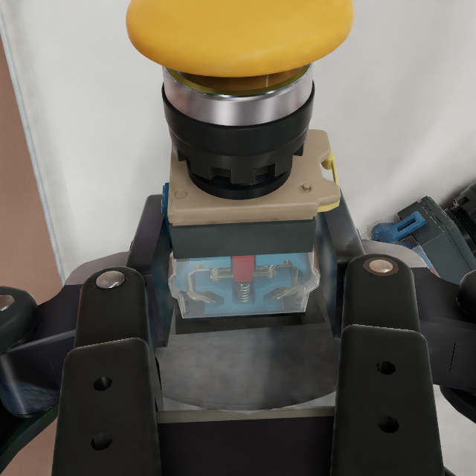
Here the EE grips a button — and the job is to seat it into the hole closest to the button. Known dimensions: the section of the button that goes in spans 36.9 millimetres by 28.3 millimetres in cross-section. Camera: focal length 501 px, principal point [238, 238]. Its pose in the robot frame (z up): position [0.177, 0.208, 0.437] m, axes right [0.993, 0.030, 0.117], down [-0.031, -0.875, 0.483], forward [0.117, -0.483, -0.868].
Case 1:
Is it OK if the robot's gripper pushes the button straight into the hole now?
Not yet. Tilt the button's back end 18° away from the camera, pivoting on its leading end. Twist it 4° counterclockwise, as seen from its back end. Then push it straight in.

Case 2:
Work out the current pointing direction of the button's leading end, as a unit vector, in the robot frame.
[0.08, -0.95, -0.31]

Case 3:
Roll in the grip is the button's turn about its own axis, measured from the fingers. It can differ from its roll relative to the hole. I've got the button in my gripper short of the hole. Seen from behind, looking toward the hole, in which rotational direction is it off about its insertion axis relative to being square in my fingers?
Counter-clockwise

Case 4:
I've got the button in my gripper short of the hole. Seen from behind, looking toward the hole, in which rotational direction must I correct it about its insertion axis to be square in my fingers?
Clockwise

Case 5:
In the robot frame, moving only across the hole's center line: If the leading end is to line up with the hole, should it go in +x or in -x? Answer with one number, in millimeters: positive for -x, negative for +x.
0

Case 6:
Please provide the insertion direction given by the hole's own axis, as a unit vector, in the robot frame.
[0.04, -1.00, 0.00]

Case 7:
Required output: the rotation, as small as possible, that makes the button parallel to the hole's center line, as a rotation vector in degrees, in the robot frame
[-18, -1, -3]

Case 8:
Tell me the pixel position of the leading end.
[241, 278]

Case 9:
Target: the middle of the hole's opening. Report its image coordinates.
[242, 293]

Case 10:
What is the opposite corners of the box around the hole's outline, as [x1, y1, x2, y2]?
[171, 259, 326, 335]

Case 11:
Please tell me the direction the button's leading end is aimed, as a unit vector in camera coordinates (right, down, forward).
[0.01, 0.68, 0.74]

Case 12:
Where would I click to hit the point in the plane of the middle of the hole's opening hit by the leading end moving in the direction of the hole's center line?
[241, 292]

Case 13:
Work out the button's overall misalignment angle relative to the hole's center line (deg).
18°
